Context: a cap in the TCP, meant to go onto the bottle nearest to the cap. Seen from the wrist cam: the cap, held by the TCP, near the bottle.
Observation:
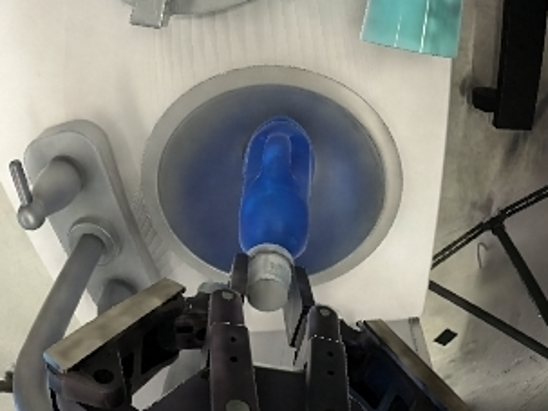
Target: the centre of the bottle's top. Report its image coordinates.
[273, 244]

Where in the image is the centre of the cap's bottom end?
[268, 265]

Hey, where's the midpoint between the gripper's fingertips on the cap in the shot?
[265, 278]

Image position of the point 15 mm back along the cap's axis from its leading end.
[267, 283]

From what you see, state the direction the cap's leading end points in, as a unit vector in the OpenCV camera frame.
[-0.09, -0.59, 0.80]

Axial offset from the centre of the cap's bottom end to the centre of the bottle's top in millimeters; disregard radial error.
17.2 mm

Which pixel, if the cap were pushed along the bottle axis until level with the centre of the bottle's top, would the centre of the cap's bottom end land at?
[269, 244]
